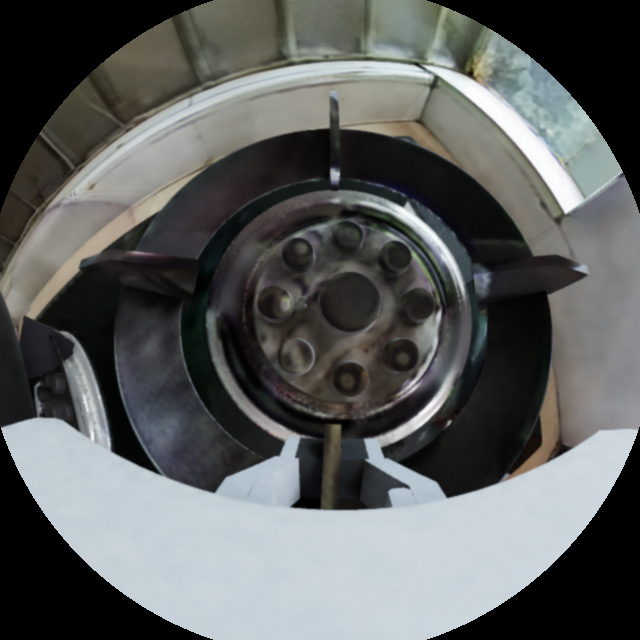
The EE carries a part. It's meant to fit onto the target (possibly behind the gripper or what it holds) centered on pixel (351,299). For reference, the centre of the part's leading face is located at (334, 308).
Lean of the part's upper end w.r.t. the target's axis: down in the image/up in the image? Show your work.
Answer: Leading end at (334, 308)
50 mm back along its center line: (335, 265)
If it were straight, that would be at (342, 281)
The difference has a component of 15.9 px up in the image
At about 2.41 px/mm, that's 15.9 / 2.41 = 6.6 mm
Its upper end leans asin(6.6 / 50) = 8° that way, so its leading end points down in the image
So: up

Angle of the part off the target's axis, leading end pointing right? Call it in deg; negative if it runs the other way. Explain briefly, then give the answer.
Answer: Leading end at (334, 308)
50 mm back along its center line: (335, 265)
If it were straight, that would be at (342, 281)
The difference has a component of 6.6 px left
At about 2.57 px/mm, that's 6.6 / 2.57 = 2.6 mm
Its upper end leans asin(2.6 / 50) = 3° that way, so its leading end points right
So: 3

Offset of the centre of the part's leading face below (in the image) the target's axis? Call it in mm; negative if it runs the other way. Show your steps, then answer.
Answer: Leading end at (334, 308), target at (351, 299)
Gap along the axis ≈ 14.3 mm
Pushed straight on, it lands at (333, 312)
Its miss has a component of 12.8 px down in the image
Scale that way ≈ 1.49 px/mm
Offset = 12.8 / 1.49 = 8.6 mm
So: 8.6
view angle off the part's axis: 19°
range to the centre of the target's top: 15.5 cm
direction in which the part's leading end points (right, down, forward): [0.05, 0.28, 0.96]
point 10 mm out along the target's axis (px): (353, 295)
